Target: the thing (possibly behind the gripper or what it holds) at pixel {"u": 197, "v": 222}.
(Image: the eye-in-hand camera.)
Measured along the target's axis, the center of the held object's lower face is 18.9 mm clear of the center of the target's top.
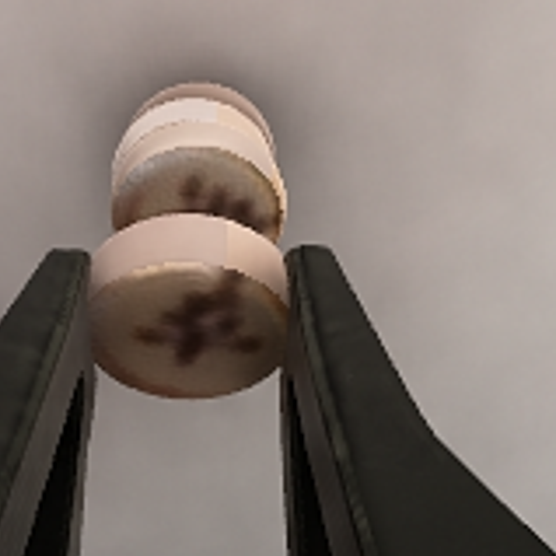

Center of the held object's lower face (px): (188, 285)
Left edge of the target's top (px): (110, 216)
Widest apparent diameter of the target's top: 173 px
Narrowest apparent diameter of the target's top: 143 px
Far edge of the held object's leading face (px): (185, 350)
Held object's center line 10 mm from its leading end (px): (187, 341)
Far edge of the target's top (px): (193, 290)
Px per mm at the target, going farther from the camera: 5.6
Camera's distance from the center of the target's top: 12.4 cm
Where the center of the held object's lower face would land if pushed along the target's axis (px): (192, 213)
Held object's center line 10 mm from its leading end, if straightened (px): (186, 332)

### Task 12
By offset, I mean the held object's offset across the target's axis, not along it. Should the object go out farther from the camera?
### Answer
Yes

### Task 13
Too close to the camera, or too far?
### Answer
Too close.

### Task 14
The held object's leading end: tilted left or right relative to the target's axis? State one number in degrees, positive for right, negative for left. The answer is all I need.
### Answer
-1

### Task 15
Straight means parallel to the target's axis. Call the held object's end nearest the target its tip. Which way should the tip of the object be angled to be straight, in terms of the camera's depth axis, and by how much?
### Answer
Away from the camera, 8°

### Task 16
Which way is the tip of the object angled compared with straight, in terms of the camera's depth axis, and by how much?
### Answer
Toward the camera, 8°
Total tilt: 9°
